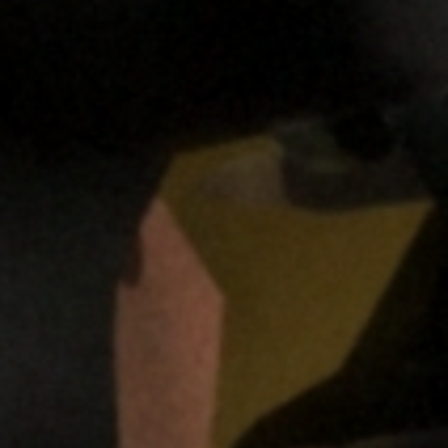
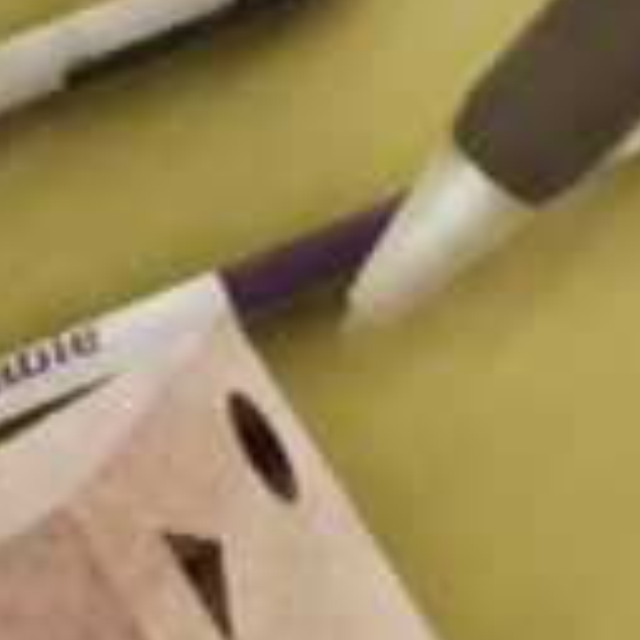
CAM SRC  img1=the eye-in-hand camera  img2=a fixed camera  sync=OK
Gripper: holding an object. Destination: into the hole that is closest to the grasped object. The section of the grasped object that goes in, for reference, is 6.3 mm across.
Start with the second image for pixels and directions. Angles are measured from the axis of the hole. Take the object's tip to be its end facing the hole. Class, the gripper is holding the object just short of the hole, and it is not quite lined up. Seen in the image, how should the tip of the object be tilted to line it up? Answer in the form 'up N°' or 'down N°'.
up 15°
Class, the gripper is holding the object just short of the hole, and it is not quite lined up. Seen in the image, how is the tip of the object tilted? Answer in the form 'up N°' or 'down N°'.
down 15°
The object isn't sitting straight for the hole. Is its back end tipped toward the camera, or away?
Toward
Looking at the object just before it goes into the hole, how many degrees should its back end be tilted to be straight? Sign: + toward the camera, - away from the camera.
-19°
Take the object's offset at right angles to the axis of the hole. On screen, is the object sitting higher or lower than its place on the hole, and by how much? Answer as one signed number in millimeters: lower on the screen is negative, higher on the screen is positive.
+4.2 mm
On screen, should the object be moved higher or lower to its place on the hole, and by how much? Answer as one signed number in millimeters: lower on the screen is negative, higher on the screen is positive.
-4.2 mm
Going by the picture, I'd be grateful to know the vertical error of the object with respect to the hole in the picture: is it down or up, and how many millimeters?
Up, 4.2 mm
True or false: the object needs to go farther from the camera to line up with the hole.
False
